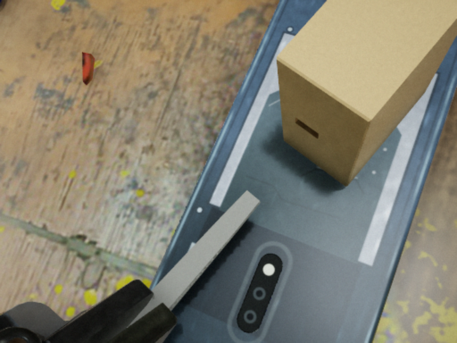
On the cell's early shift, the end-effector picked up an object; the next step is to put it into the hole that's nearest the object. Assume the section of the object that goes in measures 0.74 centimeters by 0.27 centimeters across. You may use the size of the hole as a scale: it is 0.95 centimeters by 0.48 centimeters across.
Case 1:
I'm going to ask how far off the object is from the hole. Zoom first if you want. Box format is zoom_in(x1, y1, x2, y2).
zoom_in(150, 90, 380, 320)
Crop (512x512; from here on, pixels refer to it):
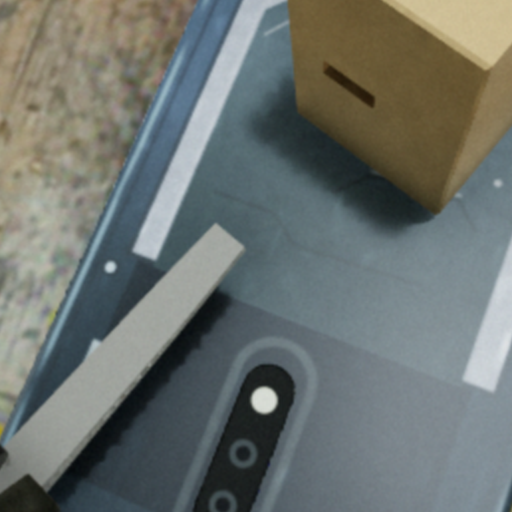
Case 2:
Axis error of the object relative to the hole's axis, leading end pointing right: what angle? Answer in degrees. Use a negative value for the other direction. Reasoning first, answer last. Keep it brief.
Leading end at (230, 236)
30 mm back along its center line: (91, 395)
If it were straight, that would be at (92, 397)
The difference has a component of 2.4 px left
At about 7.11 px/mm, that's 2.4 / 7.11 = 0.3 mm
Its back end leans asin(0.3 / 30) = 1° that way, so its leading end points right
Answer: 1
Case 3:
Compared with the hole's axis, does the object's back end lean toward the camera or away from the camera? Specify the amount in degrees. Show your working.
If it were straight, the object would be seen about 83° from end-on
It's seen about 85° from end-on
Its back end leans 85 - 83 = 2° away from the camera, so its leading end points toward the camera
Answer: away, 2°
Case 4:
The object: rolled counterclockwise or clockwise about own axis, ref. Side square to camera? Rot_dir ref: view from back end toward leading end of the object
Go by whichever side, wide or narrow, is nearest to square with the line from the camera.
counterclockwise
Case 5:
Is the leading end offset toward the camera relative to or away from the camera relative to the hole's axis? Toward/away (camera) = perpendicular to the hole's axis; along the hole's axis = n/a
away
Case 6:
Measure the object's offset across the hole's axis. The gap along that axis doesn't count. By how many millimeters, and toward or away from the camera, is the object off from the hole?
1.9 mm away from the camera.
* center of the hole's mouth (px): (348, 84)
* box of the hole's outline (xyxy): [322, 59, 374, 109]
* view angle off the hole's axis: 72°
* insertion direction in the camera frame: [0.65, -0.74, 0.13]
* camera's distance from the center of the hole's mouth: 15.4 cm
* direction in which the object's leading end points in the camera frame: [0.66, -0.74, 0.09]
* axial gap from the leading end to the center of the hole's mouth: 28.0 mm
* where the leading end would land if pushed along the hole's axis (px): (353, 93)
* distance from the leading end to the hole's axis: 2.4 mm
